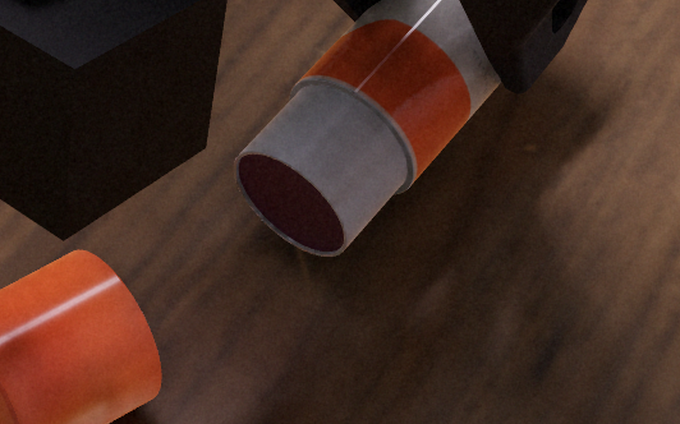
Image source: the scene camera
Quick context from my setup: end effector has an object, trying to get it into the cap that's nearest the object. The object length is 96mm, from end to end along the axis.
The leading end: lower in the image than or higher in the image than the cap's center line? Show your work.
Leading end at (288, 205), cap at (112, 325)
Gap along the axis ≈ 37.1 mm
Pushed straight in, it lands at (110, 299)
Its miss has a component of 23.0 px toward the top of the picture
Scale that way ≈ 6.21 px/mm
Offset = 23.0 / 6.21 = 3.7 mm
Answer: higher
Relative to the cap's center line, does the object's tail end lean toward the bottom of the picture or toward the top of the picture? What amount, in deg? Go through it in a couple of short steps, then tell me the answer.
Leading end at (288, 205)
50 mm back along its center line: (454, 23)
If it were straight, that would be at (495, 95)
The difference has a component of 81.9 px toward the top of the picture
At about 5.42 px/mm, that's 81.9 / 5.42 = 15.1 mm
Its tail end leans asin(15.1 / 50) = 18° that way, so its leading end points toward the bottom of the picture
Answer: 18° up
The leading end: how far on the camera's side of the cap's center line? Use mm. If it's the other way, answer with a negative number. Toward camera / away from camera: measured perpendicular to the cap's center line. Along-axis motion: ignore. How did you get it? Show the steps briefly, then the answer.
Leading end at (288, 205), cap at (112, 325)
Gap along the axis ≈ 37.1 mm
Pushed straight in, it lands at (110, 299)
Its miss has a component of 10.6 px nearer to the camera
Scale that way ≈ 2.33 px/mm
Offset = 10.6 / 2.33 = 4.5 mm
Answer: +4.5
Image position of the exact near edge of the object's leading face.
(319, 189)
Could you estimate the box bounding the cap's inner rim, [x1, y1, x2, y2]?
[68, 254, 158, 394]
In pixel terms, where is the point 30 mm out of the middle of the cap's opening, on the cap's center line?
(255, 247)
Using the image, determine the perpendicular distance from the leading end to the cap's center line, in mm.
5.9
